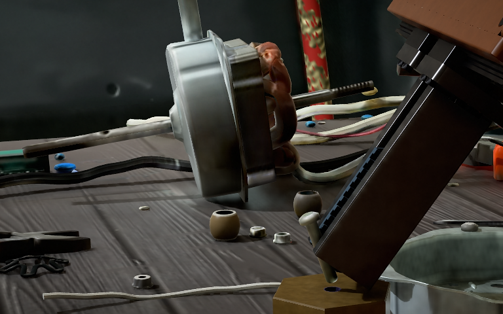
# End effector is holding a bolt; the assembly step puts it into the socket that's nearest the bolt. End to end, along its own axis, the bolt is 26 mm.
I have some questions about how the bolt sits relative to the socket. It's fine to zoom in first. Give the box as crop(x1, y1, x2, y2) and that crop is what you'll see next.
crop(250, 190, 370, 310)
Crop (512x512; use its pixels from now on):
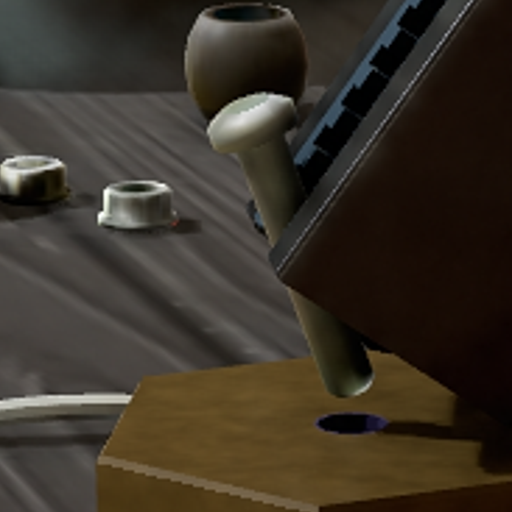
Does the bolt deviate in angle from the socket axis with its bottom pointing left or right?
right
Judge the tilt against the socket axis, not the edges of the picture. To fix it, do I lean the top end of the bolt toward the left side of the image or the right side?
Right side
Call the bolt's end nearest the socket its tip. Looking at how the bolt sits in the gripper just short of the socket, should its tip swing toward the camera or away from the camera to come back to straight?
Its tip should swing 3° toward the camera.
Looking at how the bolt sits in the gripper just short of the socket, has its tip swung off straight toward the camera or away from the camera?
Its tip has swung 3° away from the camera.
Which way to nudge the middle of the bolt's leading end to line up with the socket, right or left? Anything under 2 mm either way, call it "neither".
neither
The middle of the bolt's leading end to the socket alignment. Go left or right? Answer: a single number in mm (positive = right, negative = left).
-0.2
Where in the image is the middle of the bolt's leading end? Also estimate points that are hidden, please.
[353, 389]
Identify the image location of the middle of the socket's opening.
[351, 423]
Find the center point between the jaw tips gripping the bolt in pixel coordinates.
[381, 308]
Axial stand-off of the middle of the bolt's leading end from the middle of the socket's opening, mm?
3.0 mm
